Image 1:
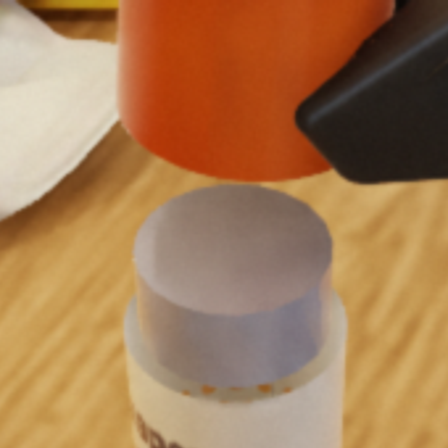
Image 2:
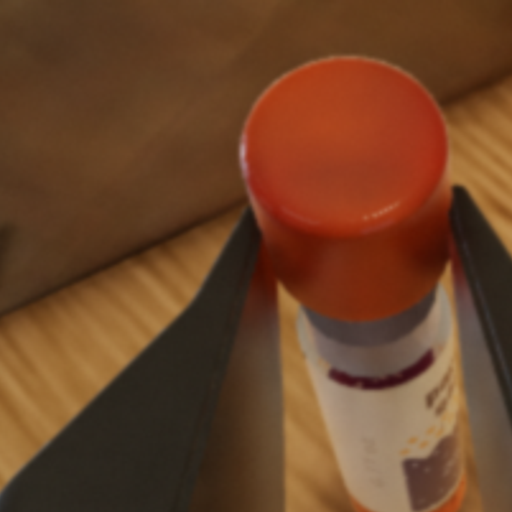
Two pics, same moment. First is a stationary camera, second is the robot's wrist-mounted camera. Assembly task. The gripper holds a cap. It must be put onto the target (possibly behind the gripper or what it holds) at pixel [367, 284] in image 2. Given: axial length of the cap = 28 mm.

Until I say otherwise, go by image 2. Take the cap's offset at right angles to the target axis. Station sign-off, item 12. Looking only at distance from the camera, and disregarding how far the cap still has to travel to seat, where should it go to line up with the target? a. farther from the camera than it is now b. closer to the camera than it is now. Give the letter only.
a

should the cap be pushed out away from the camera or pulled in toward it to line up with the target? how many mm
pushed out away from the camera, 2.1 mm

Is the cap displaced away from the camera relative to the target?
No

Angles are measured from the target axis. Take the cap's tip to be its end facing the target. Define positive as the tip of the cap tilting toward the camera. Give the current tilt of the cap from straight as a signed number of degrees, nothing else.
-6

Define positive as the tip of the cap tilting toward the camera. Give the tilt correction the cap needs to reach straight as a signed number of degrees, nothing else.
6
